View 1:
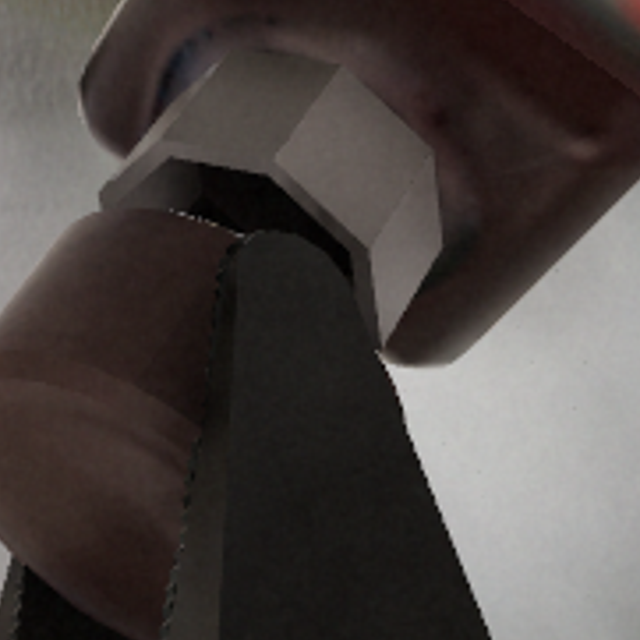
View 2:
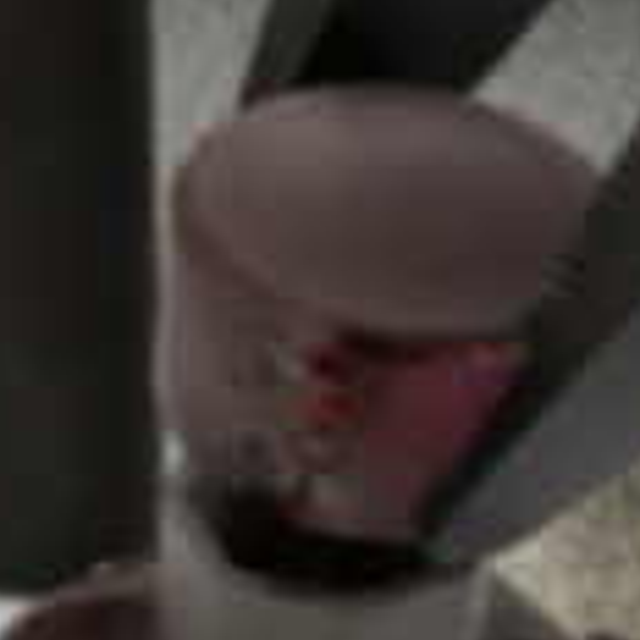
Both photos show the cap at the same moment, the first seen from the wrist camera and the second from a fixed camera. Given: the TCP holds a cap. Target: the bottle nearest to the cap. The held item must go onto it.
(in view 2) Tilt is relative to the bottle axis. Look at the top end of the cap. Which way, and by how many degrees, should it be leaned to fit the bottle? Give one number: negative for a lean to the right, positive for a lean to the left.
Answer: +5°
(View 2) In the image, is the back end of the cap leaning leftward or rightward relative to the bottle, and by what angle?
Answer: Rightward, 5°
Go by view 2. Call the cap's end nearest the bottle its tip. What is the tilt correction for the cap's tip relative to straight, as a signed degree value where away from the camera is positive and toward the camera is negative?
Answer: -4°
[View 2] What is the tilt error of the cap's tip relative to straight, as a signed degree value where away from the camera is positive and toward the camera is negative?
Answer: +4°
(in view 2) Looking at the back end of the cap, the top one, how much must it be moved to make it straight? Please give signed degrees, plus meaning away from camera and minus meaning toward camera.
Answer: +4°
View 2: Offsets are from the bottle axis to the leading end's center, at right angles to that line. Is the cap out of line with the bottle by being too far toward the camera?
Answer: No
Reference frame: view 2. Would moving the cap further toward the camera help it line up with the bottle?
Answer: Yes
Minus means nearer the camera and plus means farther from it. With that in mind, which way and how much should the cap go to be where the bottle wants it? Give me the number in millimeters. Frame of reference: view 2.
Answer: -1.6 mm
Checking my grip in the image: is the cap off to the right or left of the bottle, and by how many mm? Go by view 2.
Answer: Right, 2.0 mm
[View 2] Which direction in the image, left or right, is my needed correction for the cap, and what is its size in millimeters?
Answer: Left, 2.0 mm
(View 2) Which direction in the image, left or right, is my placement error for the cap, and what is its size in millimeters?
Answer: Right, 2.0 mm
